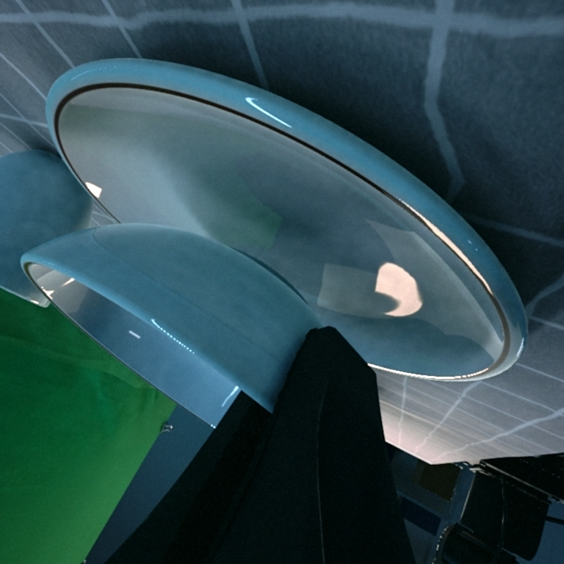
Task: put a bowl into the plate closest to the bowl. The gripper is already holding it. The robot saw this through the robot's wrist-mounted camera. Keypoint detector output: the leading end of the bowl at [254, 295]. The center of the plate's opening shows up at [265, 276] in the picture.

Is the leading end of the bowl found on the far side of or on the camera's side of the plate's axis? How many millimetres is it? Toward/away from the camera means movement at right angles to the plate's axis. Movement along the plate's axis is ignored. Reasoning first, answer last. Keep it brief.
Leading end at [254, 295], plate at [265, 276]
Gap along the axis ≈ 9.2 mm
Pushed straight in, it lands at [265, 276]
Its miss has a component of 0.1 px towards the camera
Scale that way ≈ 0.71 px/mm
Offset = 0.1 / 0.71 = 0.1 mm
Final answer: 0.1 mm to the camera's side
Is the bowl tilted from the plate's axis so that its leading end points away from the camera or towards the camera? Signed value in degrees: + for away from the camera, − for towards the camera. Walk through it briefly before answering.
If it were straight, the bowl would be seen about 77° from end-on
It's seen about 66° from end-on
Its tail end leans 77 - 66 = 11° towards the camera, so its leading end points away from the camera
Final answer: 11
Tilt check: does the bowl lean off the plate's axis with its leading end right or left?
right
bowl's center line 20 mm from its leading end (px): [225, 335]
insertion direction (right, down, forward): [0.45, -0.84, 0.30]
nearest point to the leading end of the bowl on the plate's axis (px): [254, 295]
